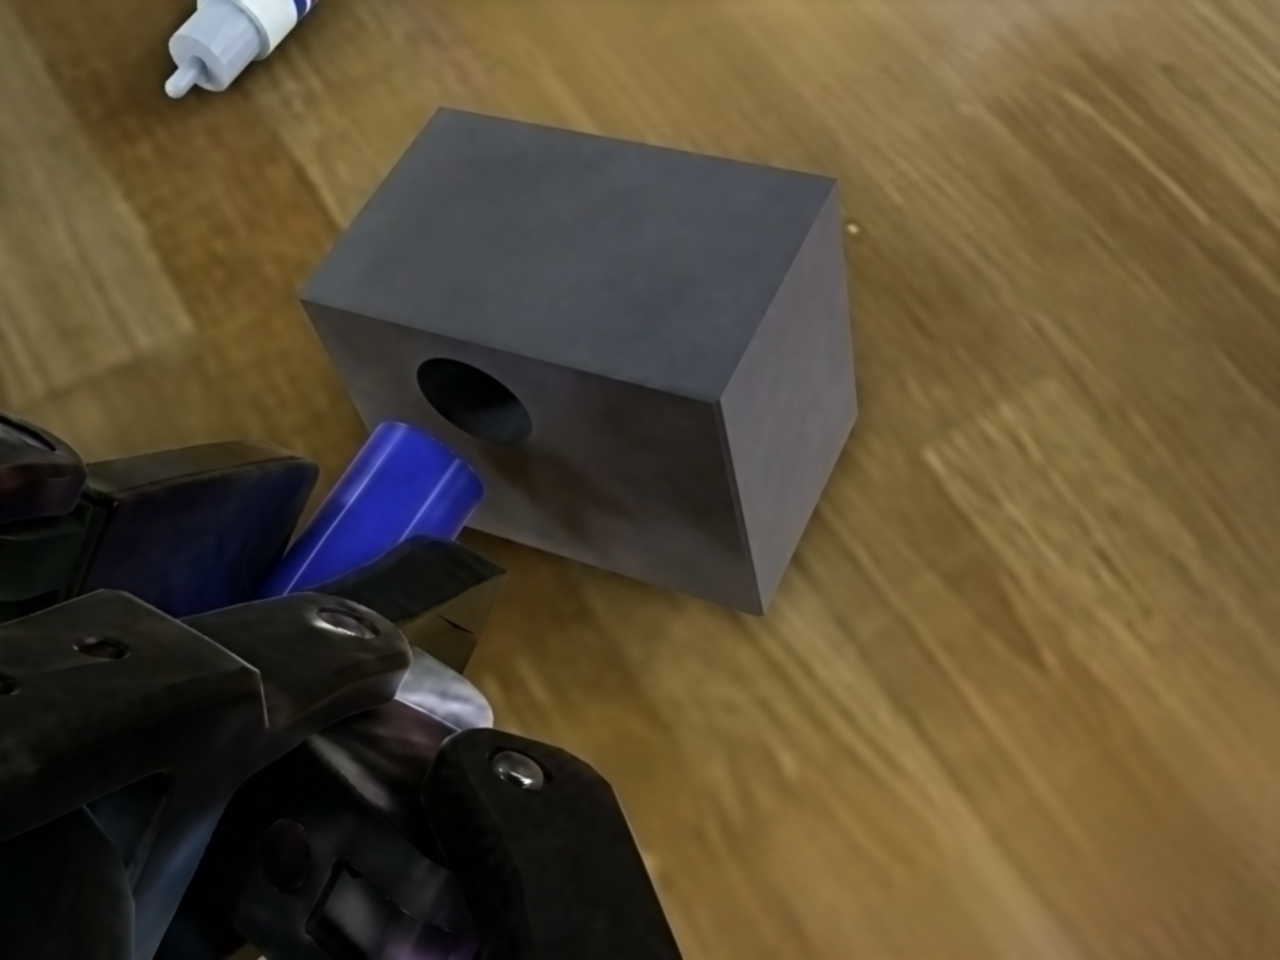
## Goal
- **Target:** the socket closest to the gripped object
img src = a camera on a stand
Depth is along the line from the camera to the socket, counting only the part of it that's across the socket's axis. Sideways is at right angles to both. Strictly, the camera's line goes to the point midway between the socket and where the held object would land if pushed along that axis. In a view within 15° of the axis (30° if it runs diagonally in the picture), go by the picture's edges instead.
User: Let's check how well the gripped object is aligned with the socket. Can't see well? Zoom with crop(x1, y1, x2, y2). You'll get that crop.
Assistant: crop(270, 340, 560, 630)
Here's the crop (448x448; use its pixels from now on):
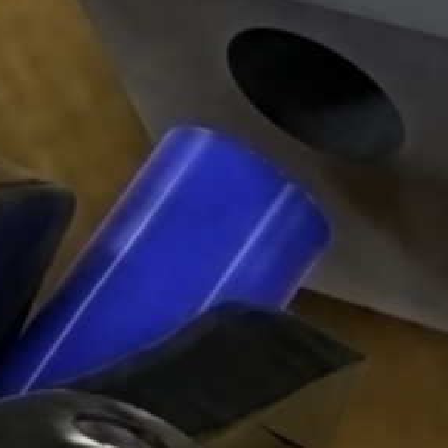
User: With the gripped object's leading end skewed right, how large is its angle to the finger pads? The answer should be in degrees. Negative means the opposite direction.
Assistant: 0
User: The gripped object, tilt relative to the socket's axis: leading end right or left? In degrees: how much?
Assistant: right, 2 degrees
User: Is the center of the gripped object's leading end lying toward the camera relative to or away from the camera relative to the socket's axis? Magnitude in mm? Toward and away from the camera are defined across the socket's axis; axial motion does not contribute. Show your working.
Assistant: Leading end at (250, 185), socket at (315, 97)
Gap along the axis ≈ 7.5 mm
Pushed straight in, it lands at (298, 111)
Its miss has a component of 21.0 px away from the camera
Scale that way ≈ 6.13 px/mm
Offset = 21.0 / 6.13 = 3.4 mm
Final answer: away, 3.4 mm
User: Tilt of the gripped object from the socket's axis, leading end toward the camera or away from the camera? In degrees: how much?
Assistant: toward, 7 degrees
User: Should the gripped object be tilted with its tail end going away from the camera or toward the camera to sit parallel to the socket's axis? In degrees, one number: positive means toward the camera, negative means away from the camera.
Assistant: 7
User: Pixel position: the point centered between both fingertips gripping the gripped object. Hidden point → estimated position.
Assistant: (110, 361)
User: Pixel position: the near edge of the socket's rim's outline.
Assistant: (342, 56)
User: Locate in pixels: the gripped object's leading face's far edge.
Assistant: (234, 211)
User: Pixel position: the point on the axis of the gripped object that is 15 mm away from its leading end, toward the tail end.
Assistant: (137, 347)
